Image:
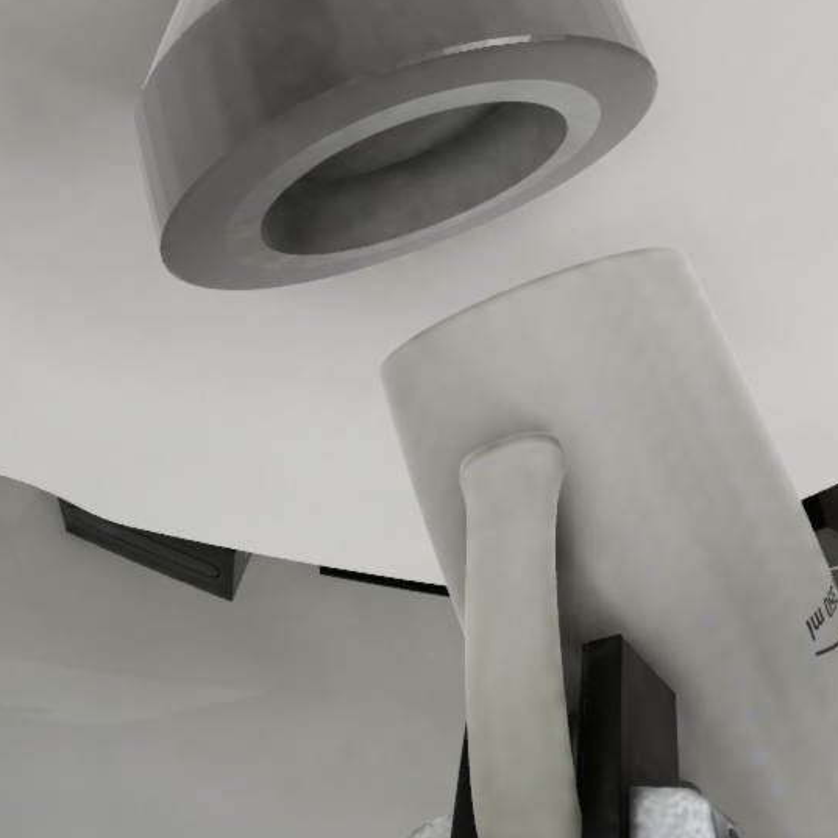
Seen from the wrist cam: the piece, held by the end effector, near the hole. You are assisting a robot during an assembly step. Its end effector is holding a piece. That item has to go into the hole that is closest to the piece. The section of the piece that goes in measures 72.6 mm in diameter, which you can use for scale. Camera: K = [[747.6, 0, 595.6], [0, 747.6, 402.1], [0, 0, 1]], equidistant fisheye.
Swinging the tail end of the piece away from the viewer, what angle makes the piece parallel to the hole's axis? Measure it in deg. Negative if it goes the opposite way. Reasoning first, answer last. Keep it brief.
If it were straight, the piece would be seen about 83° from end-on
It's seen about 81° from end-on
Its tail end leans 83 - 81 = 2° toward the viewer, so its leading end points away from the viewer
=> 2
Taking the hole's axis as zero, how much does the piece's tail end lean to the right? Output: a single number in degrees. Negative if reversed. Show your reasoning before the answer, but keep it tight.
Leading end at [531, 312]
50 mm back along its center line: [617, 530]
If it were straight, that would be at [616, 528]
The difference has a component of 0.4 px to the left
At about 4.65 px/mm, that's 0.4 / 4.65 = 0.1 mm
Its tail end leans asin(0.1 / 50) = 0° that way
=> 0
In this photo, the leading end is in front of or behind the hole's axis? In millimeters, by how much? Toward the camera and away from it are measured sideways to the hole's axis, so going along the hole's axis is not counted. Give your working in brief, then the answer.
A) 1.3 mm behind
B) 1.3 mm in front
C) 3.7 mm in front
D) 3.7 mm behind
Leading end at [531, 312], hole at [416, 186]
Gap along the axis ≈ 37.1 mm
Pushed straight in, it lands at [471, 159]
Its miss has a component of 5.3 px toward the viewer
Scale that way ≈ 1.43 px/mm
Offset = 5.3 / 1.43 = 3.7 mm
=> C
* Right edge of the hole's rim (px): [567, 130]
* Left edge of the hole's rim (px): [270, 248]
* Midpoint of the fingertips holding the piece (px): [577, 677]
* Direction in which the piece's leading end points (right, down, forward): [-0.37, -0.93, 0.01]
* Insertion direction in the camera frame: [-0.37, -0.93, -0.03]
